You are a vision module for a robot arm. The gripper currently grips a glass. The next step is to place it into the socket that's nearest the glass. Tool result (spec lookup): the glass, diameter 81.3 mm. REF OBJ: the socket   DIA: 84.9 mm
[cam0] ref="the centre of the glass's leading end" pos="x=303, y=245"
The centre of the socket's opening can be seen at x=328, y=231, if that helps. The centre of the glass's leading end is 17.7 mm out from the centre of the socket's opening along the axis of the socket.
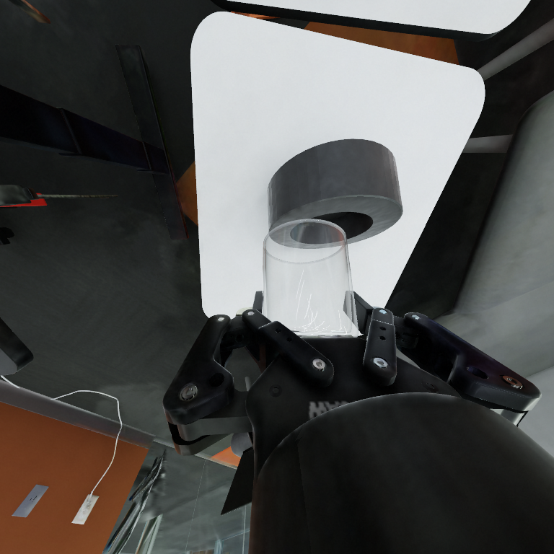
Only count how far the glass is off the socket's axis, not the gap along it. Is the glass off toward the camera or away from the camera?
toward the camera
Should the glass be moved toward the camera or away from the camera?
away from the camera
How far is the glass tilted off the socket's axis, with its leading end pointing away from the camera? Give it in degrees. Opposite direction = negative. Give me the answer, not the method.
14
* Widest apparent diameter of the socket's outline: 84 px
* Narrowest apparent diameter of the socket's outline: 29 px
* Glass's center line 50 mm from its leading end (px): x=306, y=293
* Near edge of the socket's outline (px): x=330, y=213
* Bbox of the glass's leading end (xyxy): [263, 218, 345, 262]
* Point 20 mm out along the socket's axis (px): x=330, y=249
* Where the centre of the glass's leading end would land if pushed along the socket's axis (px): x=302, y=228
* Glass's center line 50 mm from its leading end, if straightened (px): x=306, y=294
